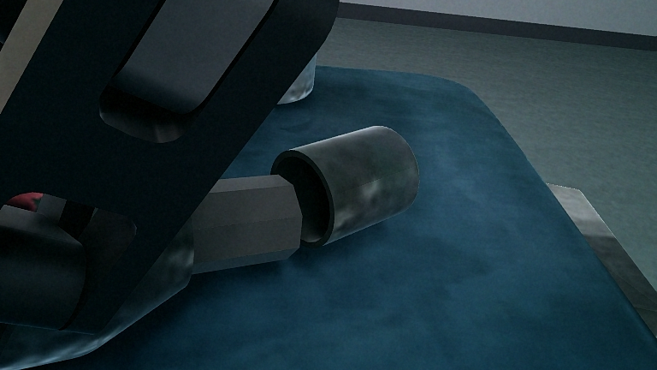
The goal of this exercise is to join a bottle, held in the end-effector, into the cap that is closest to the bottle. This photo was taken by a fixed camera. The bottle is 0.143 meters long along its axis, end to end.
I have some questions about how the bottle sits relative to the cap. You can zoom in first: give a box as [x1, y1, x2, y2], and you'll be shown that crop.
[160, 130, 360, 330]
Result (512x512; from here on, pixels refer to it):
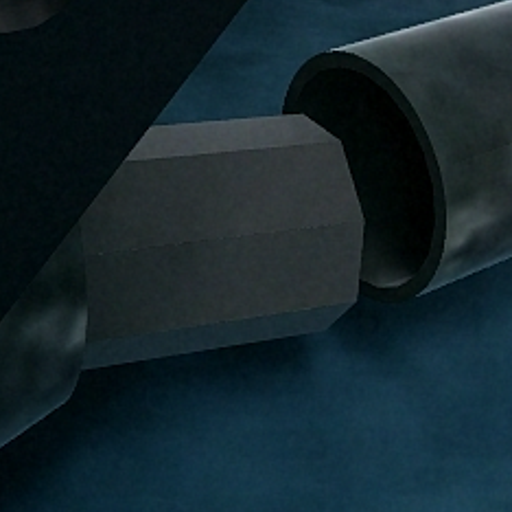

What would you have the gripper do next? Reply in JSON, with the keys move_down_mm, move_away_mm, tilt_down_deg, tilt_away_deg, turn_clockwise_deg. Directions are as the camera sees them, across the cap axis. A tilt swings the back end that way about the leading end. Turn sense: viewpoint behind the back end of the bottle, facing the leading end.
{"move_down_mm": -2.7, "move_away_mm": -2.3, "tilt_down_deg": 12, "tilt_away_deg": -7, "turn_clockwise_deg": 0}

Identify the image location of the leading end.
(314, 222)

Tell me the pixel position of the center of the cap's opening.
(359, 178)

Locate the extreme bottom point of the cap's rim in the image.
(397, 286)

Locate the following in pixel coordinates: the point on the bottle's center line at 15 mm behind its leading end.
(178, 238)

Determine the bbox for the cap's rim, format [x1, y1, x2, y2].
[290, 67, 434, 287]

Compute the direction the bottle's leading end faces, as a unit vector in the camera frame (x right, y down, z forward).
[0.86, -0.08, 0.50]

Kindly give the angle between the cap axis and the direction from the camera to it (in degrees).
55

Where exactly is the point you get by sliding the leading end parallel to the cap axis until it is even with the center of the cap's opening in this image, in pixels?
(355, 207)
